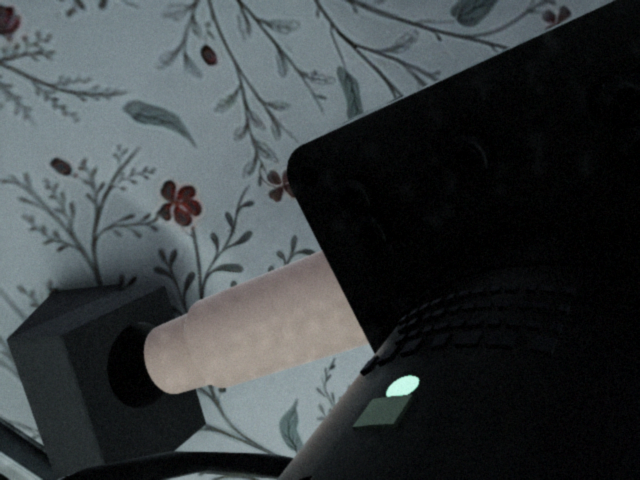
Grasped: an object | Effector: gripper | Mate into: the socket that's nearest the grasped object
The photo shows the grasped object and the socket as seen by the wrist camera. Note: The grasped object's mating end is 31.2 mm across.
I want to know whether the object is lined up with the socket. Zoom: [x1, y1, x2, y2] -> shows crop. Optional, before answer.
[0, 110, 370, 480]
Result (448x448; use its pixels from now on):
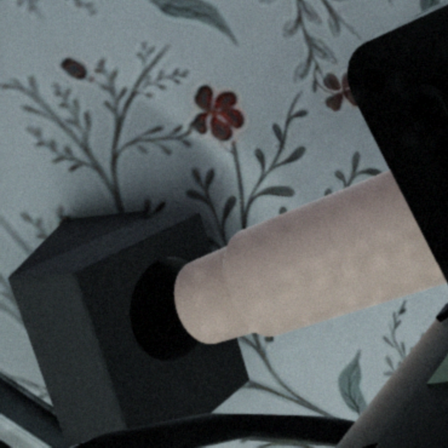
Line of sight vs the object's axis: 52°
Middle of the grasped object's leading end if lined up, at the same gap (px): (217, 307)
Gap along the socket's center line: 19.4 mm
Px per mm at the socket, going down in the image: 3.3
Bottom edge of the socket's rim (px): (170, 360)
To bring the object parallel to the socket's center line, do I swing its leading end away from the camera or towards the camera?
Away
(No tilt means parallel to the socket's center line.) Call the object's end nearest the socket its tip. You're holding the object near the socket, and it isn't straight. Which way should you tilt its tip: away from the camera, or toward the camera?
away
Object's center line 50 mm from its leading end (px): (346, 251)
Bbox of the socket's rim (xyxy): [130, 257, 208, 361]
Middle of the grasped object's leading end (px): (202, 302)
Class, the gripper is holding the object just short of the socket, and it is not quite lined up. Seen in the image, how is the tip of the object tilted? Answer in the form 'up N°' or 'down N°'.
down 14°
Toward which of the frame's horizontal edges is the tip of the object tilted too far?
Toward the bottom edge
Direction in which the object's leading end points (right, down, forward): [-0.87, 0.35, 0.35]
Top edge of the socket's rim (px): (173, 256)
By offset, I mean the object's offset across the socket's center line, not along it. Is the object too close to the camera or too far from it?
Too close
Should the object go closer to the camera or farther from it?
Farther
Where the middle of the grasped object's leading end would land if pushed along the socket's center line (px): (156, 304)
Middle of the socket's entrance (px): (172, 308)
